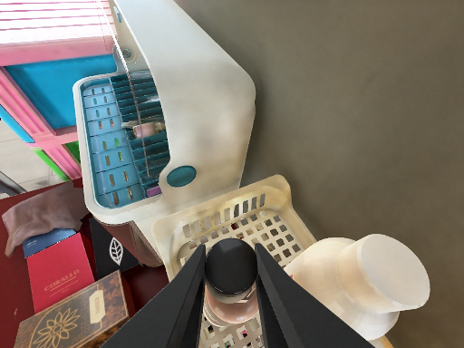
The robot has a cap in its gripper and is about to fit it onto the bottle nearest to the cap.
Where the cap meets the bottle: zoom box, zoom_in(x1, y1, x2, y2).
zoom_in(180, 220, 280, 320)
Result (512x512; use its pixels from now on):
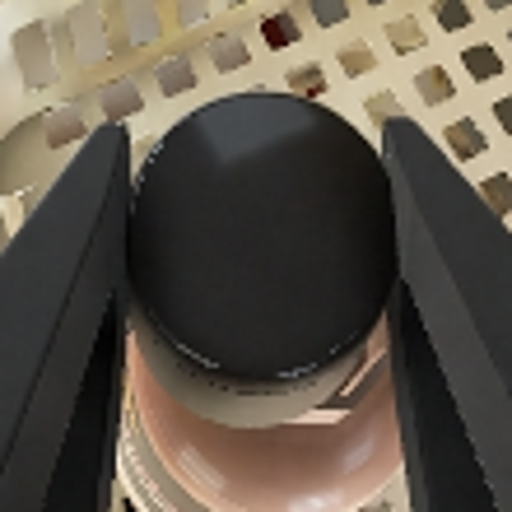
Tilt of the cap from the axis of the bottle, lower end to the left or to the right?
Right
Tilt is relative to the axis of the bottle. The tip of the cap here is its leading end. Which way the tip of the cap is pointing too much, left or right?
It points too much to the right.
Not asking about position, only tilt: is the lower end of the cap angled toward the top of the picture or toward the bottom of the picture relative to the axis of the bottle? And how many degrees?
Down, 4 degrees
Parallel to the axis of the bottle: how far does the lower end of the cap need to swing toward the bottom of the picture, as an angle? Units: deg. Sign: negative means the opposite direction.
-4
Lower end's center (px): (251, 282)
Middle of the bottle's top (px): (313, 305)
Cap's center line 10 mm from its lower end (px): (252, 254)
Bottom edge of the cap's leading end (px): (250, 428)
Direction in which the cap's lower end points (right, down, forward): [-0.02, 0.66, 0.75]
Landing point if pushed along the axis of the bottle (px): (245, 298)
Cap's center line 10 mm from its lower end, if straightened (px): (259, 262)
